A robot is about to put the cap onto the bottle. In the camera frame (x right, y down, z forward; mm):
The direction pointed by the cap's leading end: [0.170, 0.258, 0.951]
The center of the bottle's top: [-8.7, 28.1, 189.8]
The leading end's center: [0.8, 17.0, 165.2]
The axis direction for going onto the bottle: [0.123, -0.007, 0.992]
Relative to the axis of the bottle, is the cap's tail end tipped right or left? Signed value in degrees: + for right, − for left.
-3
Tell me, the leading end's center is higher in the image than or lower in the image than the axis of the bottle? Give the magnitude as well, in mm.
11 mm higher
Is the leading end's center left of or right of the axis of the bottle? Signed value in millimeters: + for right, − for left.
12
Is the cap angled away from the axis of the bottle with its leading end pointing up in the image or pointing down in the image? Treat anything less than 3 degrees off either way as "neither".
Down
